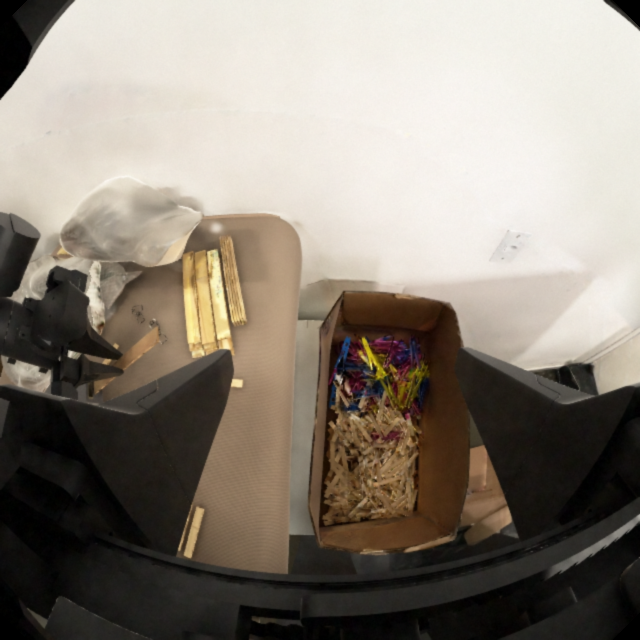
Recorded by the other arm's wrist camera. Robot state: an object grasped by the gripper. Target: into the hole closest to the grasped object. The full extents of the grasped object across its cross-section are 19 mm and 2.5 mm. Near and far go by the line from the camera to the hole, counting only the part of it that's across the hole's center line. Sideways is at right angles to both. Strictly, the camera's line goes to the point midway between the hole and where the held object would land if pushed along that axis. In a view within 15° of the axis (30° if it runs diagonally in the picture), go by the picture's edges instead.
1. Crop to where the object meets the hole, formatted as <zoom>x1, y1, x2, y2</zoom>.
<zoom>30, 330, 130, 430</zoom>
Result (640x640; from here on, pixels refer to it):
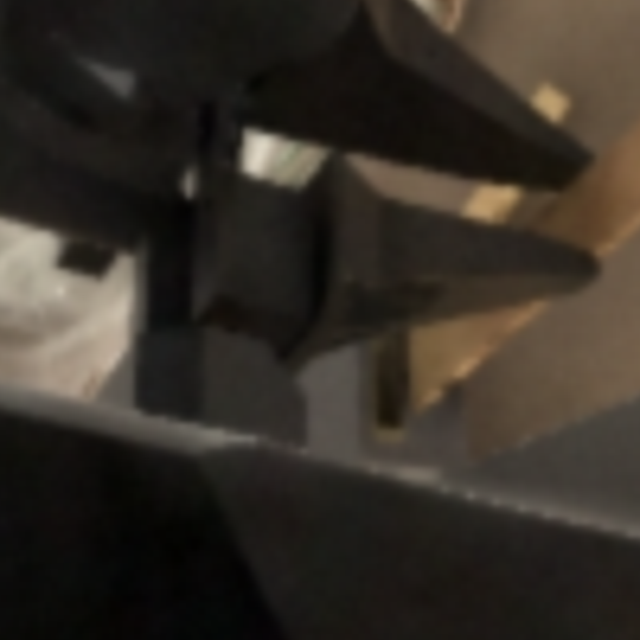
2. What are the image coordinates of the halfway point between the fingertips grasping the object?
(586, 220)
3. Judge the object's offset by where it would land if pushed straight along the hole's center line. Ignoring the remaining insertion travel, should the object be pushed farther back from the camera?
No.
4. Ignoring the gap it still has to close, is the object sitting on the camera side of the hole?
No
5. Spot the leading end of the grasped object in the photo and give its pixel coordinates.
(413, 373)
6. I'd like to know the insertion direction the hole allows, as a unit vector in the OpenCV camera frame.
[-0.84, 0.48, 0.26]
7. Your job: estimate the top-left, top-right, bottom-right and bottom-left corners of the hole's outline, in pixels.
(372, 328), (397, 333), (401, 430), (376, 425)
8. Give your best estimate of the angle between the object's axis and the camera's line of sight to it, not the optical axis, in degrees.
33°
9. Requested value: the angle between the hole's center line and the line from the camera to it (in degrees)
31°
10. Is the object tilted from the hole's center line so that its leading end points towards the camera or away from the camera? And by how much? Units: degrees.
towards, 1°
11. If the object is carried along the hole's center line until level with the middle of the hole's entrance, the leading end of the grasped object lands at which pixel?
(408, 377)
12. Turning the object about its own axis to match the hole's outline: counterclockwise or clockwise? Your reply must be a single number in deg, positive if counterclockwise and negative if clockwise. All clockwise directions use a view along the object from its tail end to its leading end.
0
